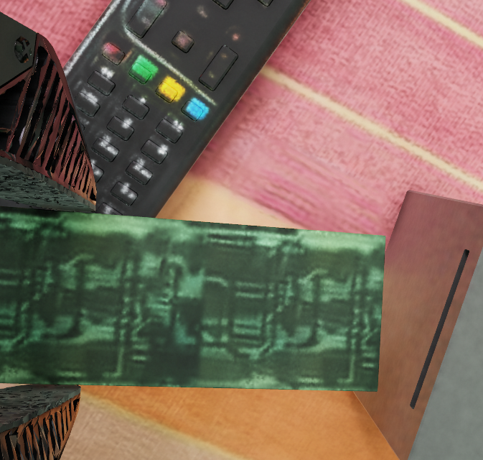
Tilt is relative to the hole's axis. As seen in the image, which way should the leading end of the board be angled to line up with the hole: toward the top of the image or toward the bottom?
bottom
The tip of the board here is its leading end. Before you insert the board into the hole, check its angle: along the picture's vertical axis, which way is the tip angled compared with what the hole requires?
Up
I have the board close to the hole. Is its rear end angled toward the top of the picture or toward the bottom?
Bottom
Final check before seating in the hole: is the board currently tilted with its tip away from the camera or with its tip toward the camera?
It is tilted with its tip 1.8° away from the camera.
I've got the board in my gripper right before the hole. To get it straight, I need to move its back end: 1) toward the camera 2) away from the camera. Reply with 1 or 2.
2
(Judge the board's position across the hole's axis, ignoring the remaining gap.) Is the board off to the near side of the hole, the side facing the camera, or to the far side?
far
